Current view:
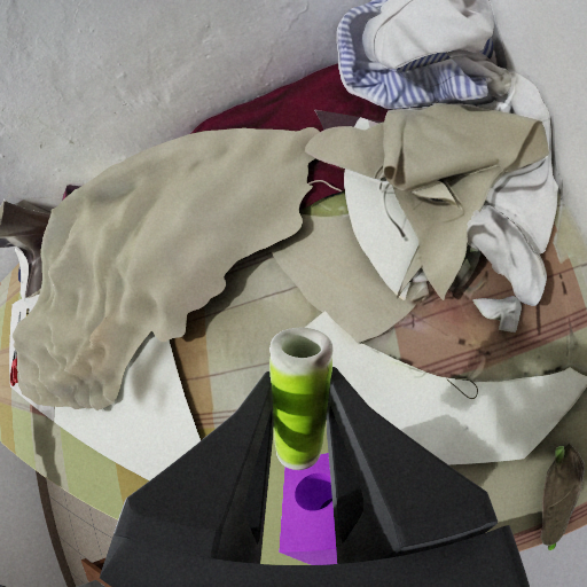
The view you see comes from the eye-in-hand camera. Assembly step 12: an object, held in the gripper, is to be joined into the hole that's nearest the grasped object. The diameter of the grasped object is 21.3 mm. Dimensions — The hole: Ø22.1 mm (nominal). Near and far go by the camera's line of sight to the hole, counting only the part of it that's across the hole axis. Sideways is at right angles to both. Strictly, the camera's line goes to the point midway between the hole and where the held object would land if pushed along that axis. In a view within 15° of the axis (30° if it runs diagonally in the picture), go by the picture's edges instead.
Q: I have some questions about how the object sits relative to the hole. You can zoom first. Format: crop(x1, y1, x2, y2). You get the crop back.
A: crop(90, 300, 370, 580)
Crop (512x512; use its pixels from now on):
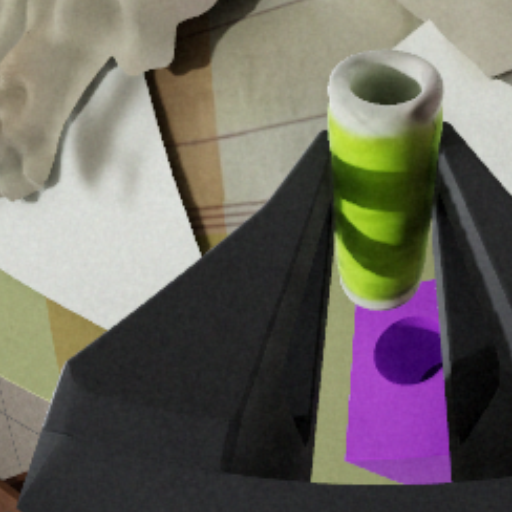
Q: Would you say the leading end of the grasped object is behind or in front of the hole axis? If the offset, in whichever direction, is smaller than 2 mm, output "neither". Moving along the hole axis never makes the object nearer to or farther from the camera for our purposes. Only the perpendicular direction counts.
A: Behind
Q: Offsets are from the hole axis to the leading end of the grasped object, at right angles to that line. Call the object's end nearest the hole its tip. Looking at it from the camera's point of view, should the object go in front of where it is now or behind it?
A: front
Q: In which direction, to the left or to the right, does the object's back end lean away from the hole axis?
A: Right
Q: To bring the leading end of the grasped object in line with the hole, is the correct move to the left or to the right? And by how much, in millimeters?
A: 6.3 mm left
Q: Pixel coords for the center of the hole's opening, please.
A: (411, 349)
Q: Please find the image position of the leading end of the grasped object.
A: (380, 278)
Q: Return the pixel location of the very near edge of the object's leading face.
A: (401, 307)
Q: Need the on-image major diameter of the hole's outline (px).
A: 79
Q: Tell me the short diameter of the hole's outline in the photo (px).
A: 66
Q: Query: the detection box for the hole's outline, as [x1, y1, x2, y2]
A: [373, 315, 449, 385]
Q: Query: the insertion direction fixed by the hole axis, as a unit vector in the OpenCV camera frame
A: [0.38, 0.82, 0.42]
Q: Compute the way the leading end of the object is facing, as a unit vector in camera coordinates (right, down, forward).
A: [-0.01, 0.89, 0.45]
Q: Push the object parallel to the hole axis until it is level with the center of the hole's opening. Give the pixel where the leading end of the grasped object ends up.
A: (411, 317)
